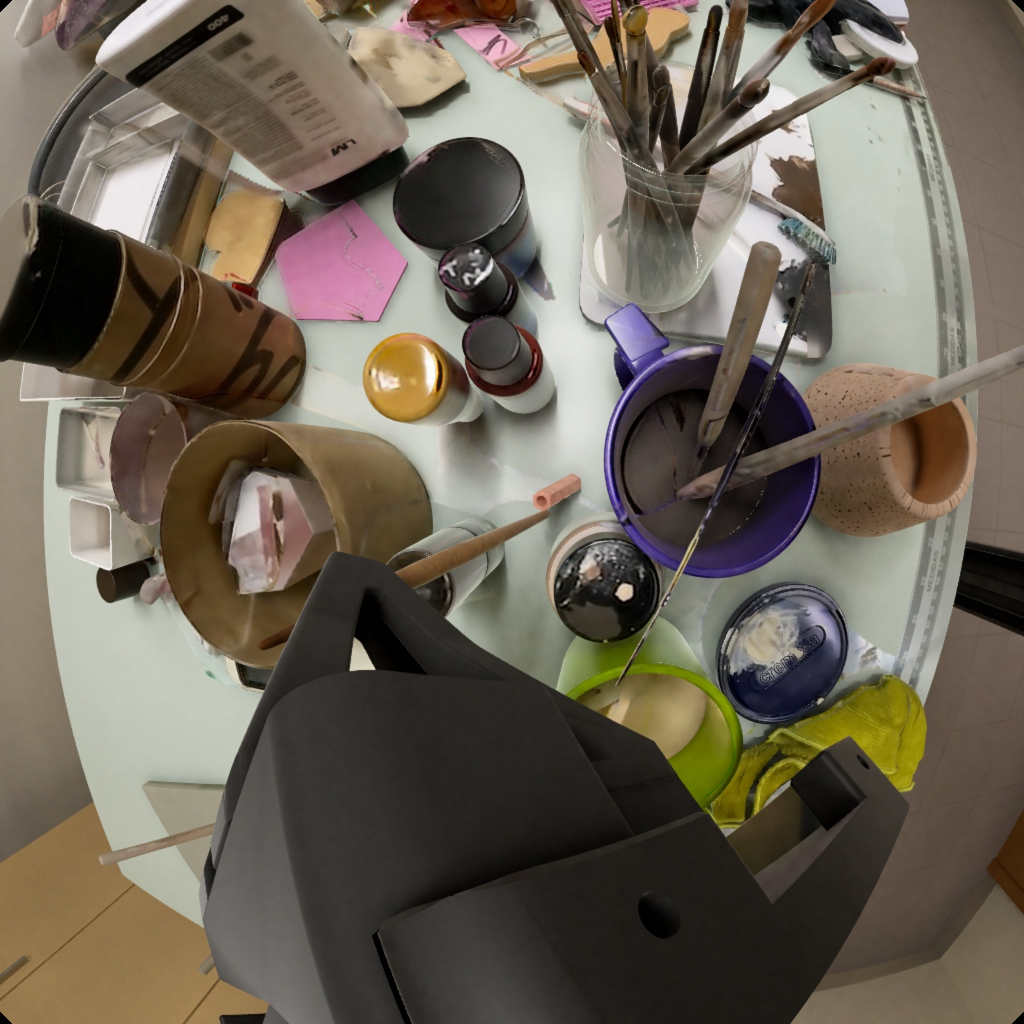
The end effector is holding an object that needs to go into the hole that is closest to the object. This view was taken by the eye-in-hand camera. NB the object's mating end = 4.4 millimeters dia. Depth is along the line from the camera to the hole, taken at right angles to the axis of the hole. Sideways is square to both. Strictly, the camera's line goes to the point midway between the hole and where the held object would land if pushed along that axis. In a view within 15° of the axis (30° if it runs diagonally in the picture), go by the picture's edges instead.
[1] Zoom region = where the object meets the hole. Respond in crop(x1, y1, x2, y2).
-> crop(470, 460, 570, 560)
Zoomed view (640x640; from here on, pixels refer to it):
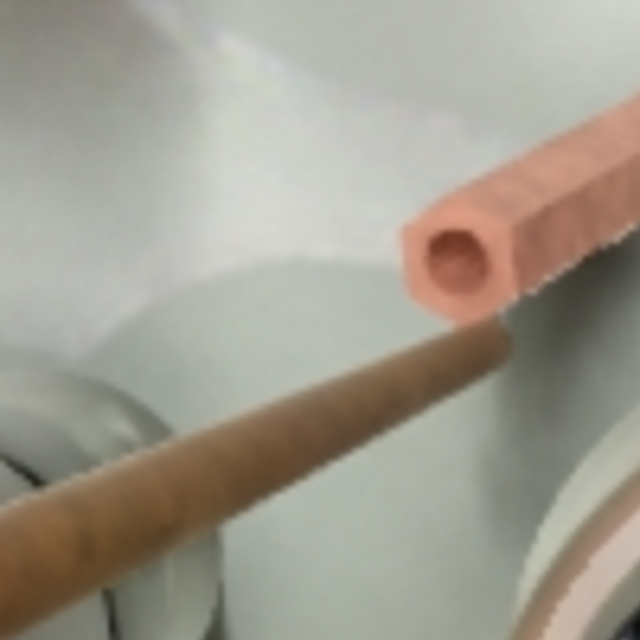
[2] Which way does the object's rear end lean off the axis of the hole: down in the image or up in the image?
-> up
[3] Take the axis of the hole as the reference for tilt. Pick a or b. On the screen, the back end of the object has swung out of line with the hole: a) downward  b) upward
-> b
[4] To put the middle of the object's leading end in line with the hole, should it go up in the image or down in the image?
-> up
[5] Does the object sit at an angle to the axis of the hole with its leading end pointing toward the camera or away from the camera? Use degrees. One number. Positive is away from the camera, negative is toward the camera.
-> 9
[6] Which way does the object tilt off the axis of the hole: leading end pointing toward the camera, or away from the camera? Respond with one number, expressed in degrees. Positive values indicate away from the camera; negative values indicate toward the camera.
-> 9
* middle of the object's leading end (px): (495, 341)
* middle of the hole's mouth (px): (457, 262)
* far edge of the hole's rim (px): (431, 279)
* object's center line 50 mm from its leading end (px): (230, 466)
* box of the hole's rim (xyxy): [425, 227, 490, 297]
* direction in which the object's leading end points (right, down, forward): [0.38, -0.14, 0.92]
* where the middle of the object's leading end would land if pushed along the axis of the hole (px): (503, 336)
